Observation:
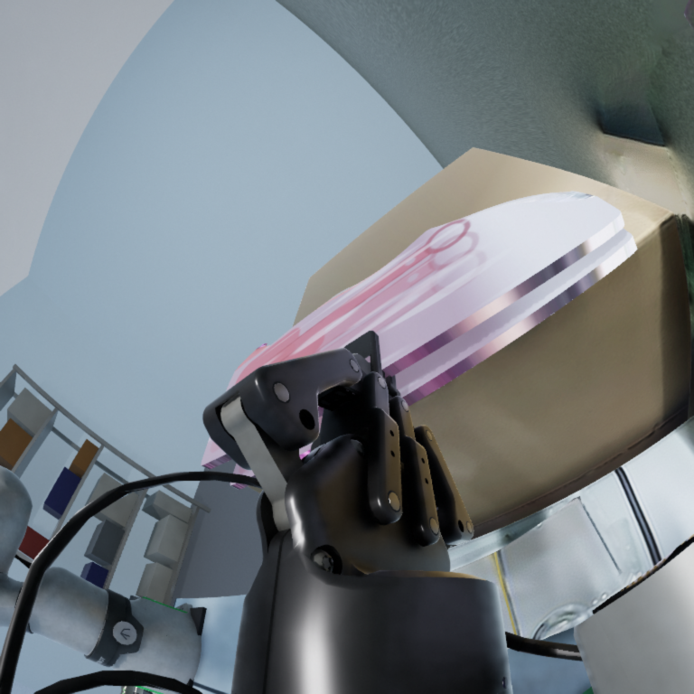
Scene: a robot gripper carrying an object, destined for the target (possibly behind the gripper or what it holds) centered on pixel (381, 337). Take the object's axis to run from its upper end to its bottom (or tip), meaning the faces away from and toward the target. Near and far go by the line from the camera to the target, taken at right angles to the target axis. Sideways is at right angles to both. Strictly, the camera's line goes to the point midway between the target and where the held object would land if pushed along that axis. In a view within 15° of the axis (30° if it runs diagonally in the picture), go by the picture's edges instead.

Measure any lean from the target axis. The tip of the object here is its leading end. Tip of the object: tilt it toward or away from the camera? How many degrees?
Toward, 3.8°
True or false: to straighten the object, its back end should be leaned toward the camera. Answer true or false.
false
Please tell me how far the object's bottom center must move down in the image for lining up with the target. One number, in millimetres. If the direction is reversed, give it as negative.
-0.8
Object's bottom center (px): [364, 322]
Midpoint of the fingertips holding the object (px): [366, 347]
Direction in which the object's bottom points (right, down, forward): [0.64, 0.62, 0.46]
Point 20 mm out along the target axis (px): [360, 316]
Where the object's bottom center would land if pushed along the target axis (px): [380, 338]
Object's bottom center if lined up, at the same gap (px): [365, 321]
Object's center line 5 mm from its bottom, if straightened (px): [359, 317]
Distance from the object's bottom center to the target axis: 0.8 mm
